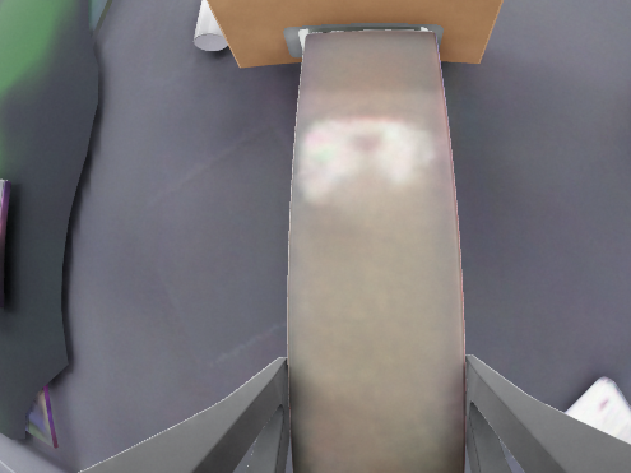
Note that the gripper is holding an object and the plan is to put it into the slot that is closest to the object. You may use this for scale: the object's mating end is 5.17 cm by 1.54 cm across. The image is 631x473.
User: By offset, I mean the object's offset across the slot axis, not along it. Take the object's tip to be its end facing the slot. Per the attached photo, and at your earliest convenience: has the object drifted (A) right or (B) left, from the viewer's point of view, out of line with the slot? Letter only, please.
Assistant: A

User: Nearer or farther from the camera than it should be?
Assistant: nearer
